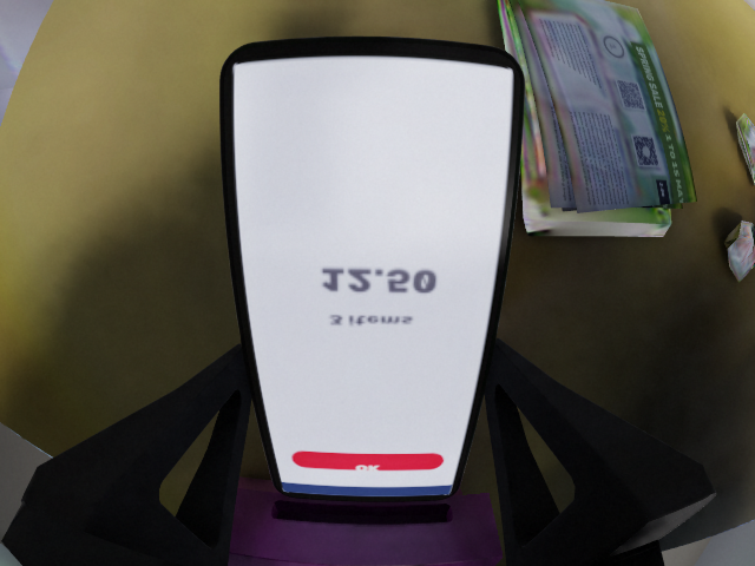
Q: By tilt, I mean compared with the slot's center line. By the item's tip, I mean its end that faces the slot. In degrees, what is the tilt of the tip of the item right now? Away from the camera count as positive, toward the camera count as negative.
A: -6°

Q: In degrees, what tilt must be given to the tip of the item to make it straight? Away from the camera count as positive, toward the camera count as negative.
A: +6°

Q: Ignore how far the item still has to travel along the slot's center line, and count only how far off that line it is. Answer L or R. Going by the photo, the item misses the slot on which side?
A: R

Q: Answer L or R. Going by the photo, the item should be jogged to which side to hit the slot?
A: L

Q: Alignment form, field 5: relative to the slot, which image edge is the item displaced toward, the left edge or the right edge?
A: Right edge

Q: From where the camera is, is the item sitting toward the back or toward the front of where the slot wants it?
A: back
